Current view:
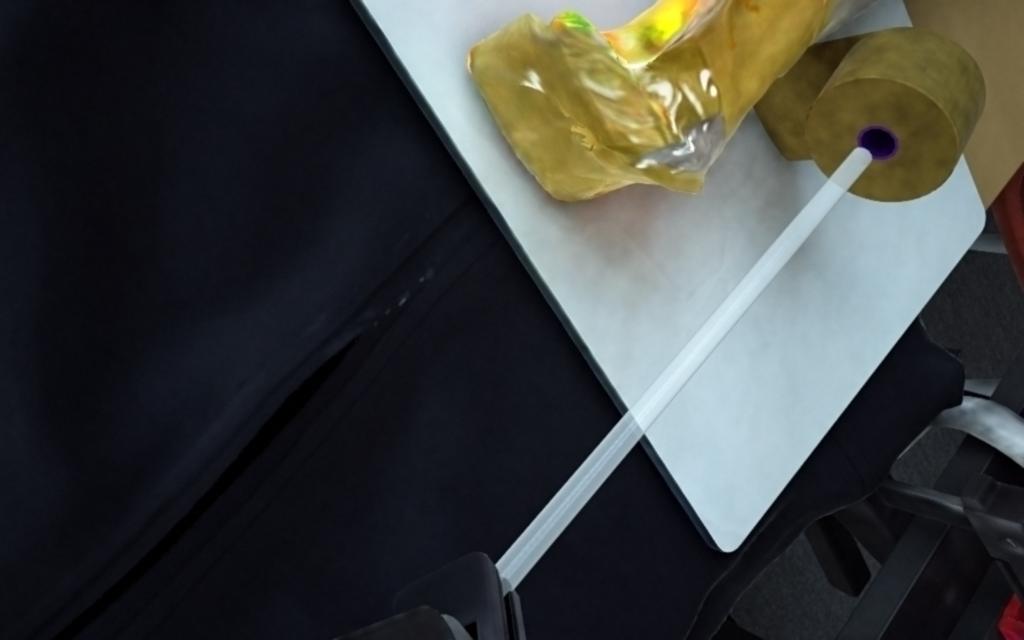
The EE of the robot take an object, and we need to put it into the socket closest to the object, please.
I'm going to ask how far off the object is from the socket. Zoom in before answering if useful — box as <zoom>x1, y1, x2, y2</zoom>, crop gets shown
<zoom>800, 110, 940, 250</zoom>
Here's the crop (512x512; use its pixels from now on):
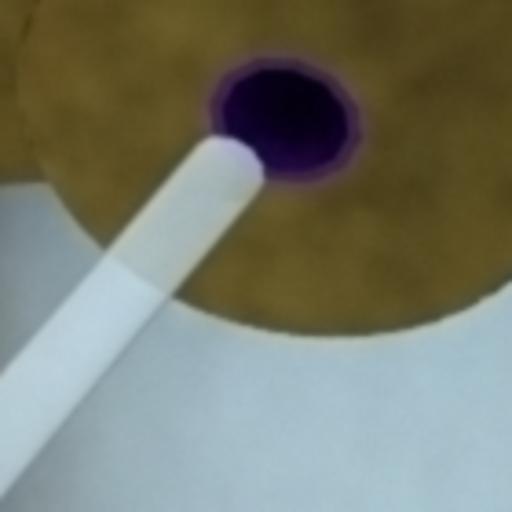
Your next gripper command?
Tilt the object's rear end 6° to the right, pivoting on its leading end. Move the object 1.9 mm to the right and 1.6 mm toward the viewer. Then slide it straight in.
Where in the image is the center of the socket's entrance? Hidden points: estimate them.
x=284, y=121
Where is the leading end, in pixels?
x=226, y=169
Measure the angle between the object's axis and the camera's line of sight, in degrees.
40
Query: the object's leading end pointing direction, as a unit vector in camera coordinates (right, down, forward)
[0.63, -0.61, 0.47]
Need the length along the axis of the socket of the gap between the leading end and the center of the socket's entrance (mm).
6.1
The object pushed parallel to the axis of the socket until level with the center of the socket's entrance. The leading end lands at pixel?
x=253, y=124
